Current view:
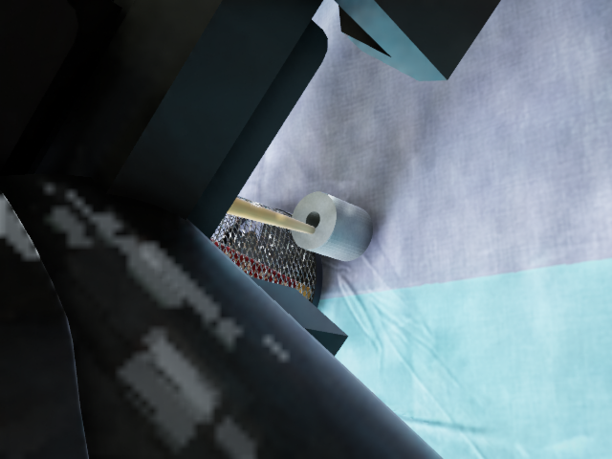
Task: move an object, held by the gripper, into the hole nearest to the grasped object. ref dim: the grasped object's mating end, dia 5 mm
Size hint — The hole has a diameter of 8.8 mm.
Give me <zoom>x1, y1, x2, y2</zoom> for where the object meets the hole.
<zoom>260, 200, 360, 300</zoom>
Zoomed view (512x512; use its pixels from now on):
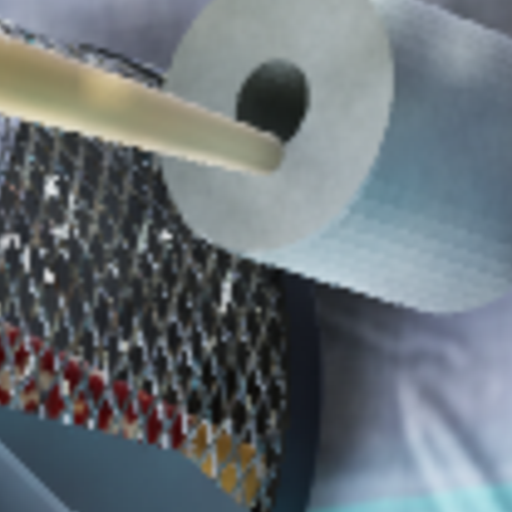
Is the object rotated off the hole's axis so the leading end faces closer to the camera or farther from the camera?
farther
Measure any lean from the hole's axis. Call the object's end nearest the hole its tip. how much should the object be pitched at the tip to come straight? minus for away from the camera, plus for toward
+15.7°
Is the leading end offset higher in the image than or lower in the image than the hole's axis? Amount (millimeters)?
5 mm lower
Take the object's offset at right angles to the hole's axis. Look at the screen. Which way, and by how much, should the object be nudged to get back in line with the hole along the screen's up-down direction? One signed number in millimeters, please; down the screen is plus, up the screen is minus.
-5 mm
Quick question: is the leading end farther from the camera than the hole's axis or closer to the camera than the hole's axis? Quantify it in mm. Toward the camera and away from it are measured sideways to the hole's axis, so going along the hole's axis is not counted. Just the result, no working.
6 mm closer
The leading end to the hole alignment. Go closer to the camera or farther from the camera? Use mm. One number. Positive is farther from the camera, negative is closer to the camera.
+6
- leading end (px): [268, 156]
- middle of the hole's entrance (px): [271, 105]
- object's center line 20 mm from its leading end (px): [170, 125]
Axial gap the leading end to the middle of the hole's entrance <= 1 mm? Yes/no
no
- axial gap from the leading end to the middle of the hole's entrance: 5 mm
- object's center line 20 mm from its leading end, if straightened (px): [123, 106]
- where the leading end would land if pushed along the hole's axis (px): [302, 167]
